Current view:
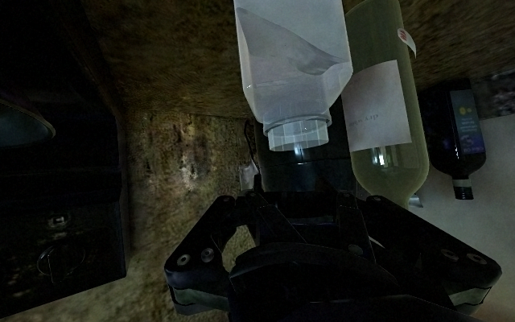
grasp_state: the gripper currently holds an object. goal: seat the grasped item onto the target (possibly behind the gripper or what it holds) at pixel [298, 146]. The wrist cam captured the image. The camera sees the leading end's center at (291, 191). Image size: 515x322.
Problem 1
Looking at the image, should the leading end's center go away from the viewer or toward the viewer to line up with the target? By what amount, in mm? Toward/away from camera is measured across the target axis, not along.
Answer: Hard to tell from this view: probably between 23 mm toward and 3 mm away. I'd look again from closer, or from another side.
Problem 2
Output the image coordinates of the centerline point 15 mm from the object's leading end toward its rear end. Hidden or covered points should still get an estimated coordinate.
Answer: (292, 208)
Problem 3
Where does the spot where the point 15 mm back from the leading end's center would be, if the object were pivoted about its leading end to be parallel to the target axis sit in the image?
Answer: (293, 208)
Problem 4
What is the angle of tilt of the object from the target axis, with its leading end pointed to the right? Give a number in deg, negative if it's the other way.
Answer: 4
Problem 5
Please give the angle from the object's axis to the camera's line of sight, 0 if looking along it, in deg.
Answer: 89°
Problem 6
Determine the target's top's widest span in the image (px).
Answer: 59 px
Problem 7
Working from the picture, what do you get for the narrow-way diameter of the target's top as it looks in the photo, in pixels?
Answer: 8 px
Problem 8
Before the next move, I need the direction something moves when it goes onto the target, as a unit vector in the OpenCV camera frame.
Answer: [-0.11, -0.99, 0.08]
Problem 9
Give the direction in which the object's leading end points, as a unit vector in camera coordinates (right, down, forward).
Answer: [-0.01, -0.98, 0.20]
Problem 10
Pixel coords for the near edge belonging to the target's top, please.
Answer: (299, 141)
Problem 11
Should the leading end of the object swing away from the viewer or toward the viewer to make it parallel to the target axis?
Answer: Toward
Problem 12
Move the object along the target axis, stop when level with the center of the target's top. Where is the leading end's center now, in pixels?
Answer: (286, 149)
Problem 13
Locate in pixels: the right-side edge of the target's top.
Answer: (329, 141)
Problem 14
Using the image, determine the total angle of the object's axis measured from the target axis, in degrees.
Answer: 9°
